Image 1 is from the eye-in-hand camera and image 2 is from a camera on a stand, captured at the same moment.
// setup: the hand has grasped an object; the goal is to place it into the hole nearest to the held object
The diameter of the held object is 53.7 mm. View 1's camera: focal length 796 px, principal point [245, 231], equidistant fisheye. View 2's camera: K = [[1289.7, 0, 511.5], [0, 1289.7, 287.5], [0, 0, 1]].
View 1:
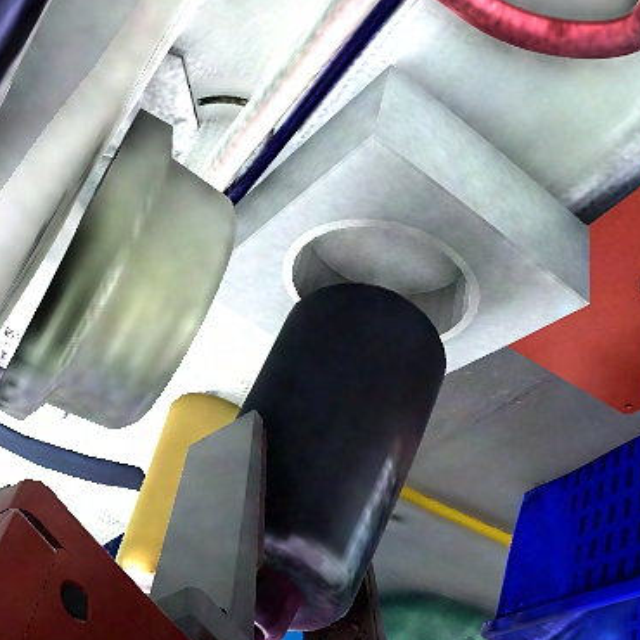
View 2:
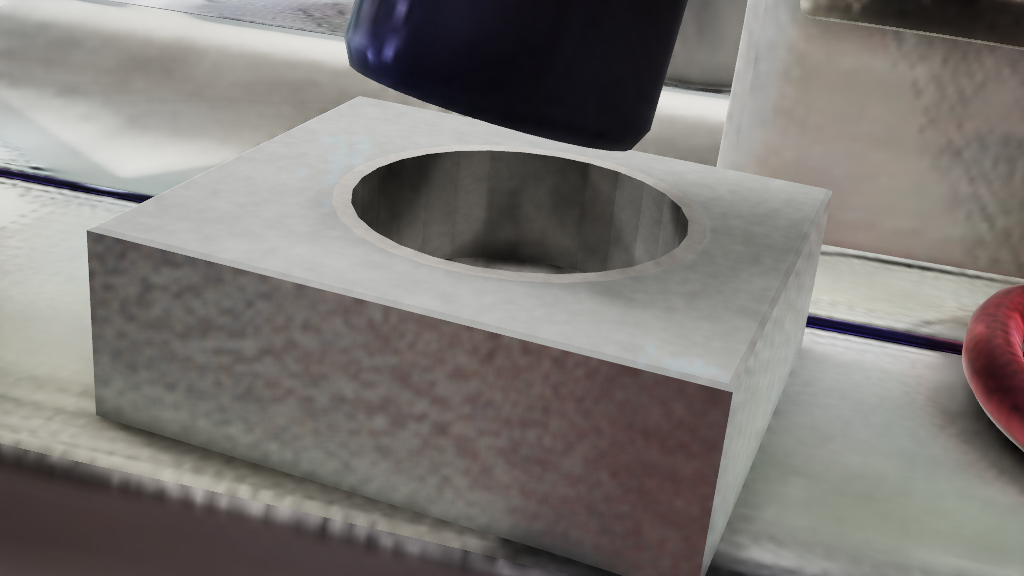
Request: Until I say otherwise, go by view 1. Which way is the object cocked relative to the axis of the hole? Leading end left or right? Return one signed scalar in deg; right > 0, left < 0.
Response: 7
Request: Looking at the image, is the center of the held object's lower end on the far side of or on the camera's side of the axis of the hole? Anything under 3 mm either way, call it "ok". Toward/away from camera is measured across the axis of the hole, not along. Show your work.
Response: View 1: leading end at [366, 345], hole at [379, 289]
View 2: leading end at [491, 103], hole at [520, 205]
Let g be the gap along the axis, d the offset away from view 1's camera, and s the offset to the right in view 1
s ≈ -0.1 mm
In view 1 it looks 18.5 mm out along the axis: 0.78 g + 0.62 d = 18.5
In view 2 it looks -6.5 mm across the axis (right is positive): -0.97 d + 0.24 s = -6.5
Solving: g = 18.4 mm, d = 6.7 mm
Answer: Far side
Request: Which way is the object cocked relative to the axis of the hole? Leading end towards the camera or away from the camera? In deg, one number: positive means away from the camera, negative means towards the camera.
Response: 14
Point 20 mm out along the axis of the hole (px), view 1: [368, 338]
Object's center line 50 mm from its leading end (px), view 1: [317, 458]
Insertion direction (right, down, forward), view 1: [0.28, -0.72, 0.64]
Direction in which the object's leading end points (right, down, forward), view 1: [0.38, -0.52, 0.77]
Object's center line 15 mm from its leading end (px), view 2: [517, 17]
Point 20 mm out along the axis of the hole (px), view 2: [530, 95]
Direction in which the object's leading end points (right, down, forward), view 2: [-0.29, 0.93, 0.24]
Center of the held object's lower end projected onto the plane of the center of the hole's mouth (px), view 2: [483, 204]
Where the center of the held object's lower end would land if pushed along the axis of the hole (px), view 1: [376, 301]
